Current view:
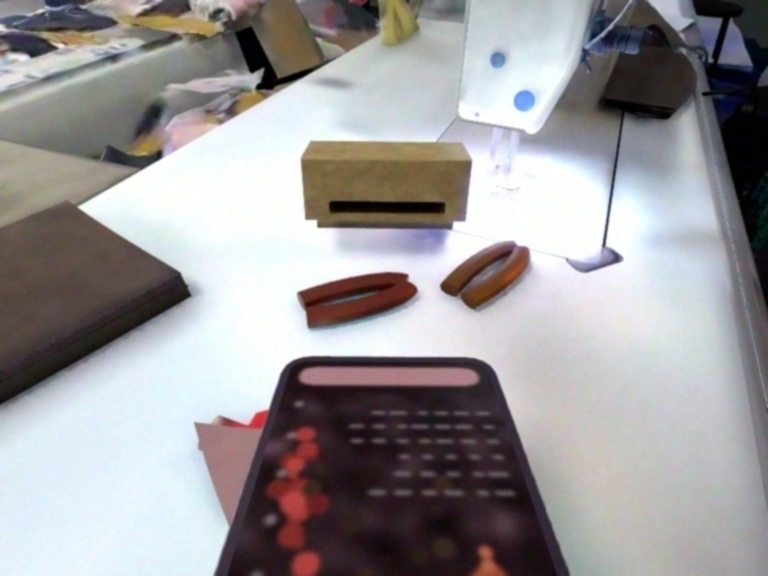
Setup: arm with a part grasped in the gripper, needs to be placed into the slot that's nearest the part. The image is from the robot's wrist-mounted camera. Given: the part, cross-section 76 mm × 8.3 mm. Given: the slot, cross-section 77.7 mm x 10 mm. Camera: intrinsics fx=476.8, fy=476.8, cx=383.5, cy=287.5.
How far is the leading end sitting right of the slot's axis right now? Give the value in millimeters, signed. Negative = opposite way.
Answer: 0

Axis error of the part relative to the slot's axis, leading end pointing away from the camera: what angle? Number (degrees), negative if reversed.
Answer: 5

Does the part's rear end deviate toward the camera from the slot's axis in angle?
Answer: yes
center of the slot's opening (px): (387, 208)
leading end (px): (388, 363)
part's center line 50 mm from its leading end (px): (390, 466)
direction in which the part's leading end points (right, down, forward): [0.00, -0.42, 0.91]
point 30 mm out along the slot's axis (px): (387, 225)
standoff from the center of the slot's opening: 164 mm
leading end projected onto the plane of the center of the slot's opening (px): (387, 208)
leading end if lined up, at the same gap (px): (388, 364)
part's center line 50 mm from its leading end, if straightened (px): (389, 477)
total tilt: 5 deg
